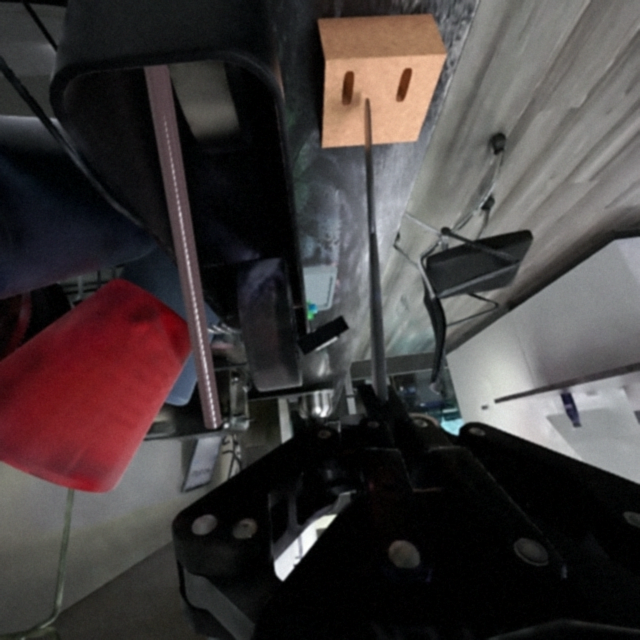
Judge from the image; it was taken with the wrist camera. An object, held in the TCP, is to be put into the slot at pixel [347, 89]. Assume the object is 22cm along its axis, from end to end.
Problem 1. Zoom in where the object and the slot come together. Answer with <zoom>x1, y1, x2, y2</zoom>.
<zoom>290, 40, 420, 170</zoom>
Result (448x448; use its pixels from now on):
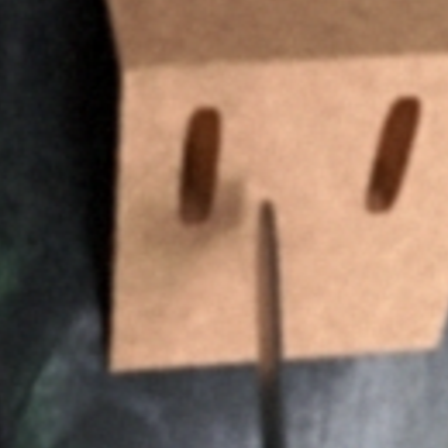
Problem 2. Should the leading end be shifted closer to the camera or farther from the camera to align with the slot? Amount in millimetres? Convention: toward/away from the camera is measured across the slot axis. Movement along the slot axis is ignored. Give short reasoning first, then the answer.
Leading end at [263, 214], slot at [199, 169]
Gap along the axis ≈ 6.1 mm
Pushed straight in, it lands at [258, 191]
Its miss has a component of 42.7 px farther from the camera
Scale that way ≈ 4.95 px/mm
Offset = 42.7 / 4.95 = 8.6 mm
=> Closer, 8.6 mm
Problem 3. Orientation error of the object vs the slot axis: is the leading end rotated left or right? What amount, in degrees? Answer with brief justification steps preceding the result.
Leading end at [263, 214]
50 mm back along its center line: [273, 421]
If it were straight, that would be at [313, 419]
The difference has a component of 39.4 px left
At about 6.0 px/mm, that's 39.4 / 6.0 = 6.6 mm
Its back end leans asin(6.6 / 50) = 8° that way, so its leading end points right
=> Right, 8 degrees
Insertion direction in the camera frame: [-0.12, -0.93, 0.34]
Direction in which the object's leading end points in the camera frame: [0.01, -0.94, 0.34]
